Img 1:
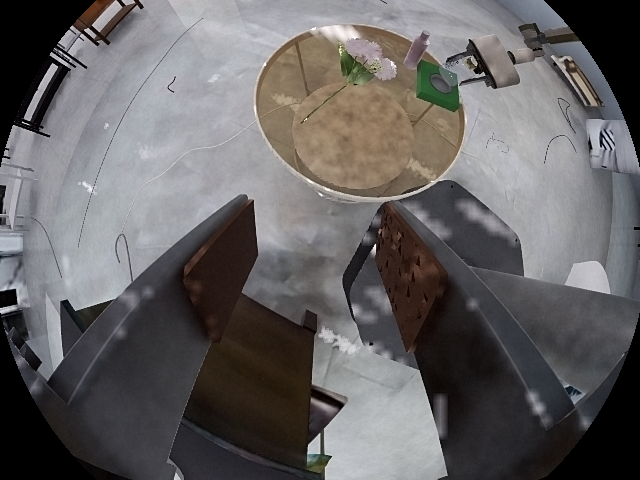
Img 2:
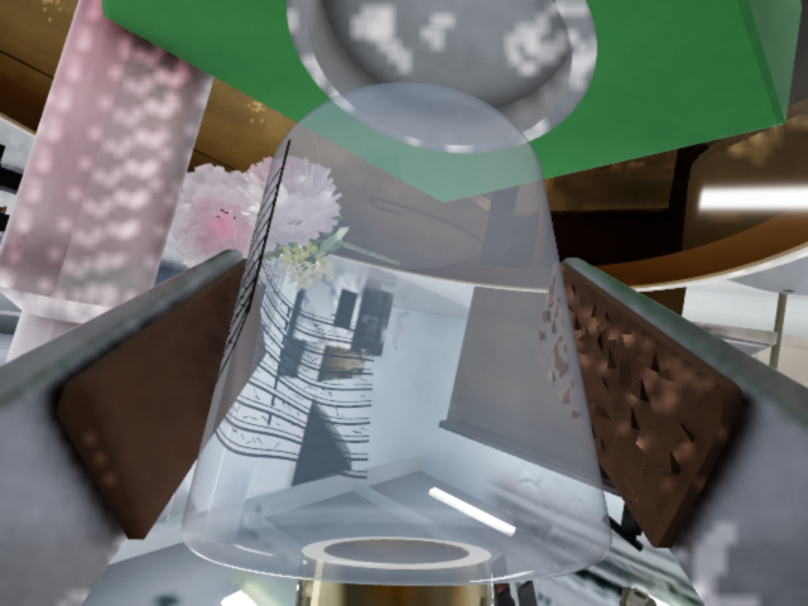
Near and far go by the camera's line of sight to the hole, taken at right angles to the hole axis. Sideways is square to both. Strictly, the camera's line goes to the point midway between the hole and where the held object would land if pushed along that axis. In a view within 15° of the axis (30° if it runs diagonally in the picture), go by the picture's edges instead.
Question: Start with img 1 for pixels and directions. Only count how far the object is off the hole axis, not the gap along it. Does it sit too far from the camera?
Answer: No.
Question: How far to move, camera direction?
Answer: 0.6 mm away from the camera.
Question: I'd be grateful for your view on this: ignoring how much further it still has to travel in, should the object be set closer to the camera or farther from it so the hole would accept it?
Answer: farther
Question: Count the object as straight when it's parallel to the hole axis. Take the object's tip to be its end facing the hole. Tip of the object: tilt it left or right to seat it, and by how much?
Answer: Right by 19°
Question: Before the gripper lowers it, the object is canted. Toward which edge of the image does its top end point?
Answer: Right
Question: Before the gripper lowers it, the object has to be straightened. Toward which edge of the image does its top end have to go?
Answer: Left
